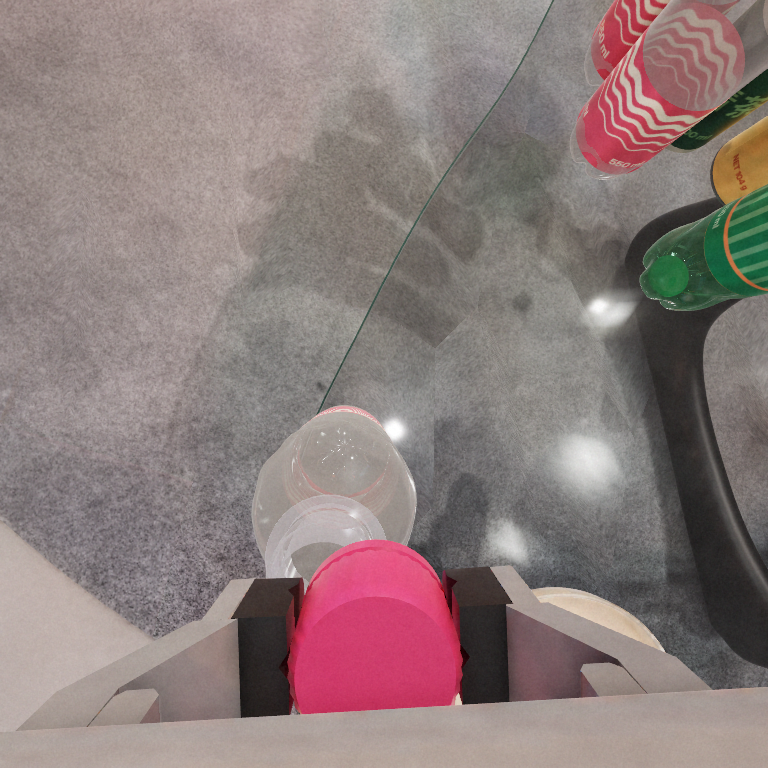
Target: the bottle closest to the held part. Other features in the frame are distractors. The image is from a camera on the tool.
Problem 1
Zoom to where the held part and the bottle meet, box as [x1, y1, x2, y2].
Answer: [180, 350, 550, 720]
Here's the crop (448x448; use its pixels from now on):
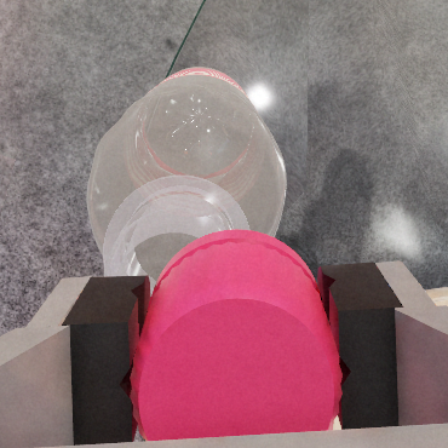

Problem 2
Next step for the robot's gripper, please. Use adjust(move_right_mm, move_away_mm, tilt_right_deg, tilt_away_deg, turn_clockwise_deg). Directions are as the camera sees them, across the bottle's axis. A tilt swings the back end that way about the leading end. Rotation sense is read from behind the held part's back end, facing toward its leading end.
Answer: adjust(-11.7, -2.3, 3, 0, 0)
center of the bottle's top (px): (172, 290)
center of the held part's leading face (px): (236, 316)
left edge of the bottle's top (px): (102, 291)
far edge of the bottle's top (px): (170, 359)
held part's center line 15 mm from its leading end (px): (236, 374)
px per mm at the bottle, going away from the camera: 5.4
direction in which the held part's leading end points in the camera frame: [-0.03, 0.00, 1.00]

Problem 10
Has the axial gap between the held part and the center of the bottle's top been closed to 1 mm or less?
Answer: no
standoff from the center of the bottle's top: 4.6 mm
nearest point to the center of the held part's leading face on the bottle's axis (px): (170, 304)
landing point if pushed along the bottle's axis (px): (234, 302)
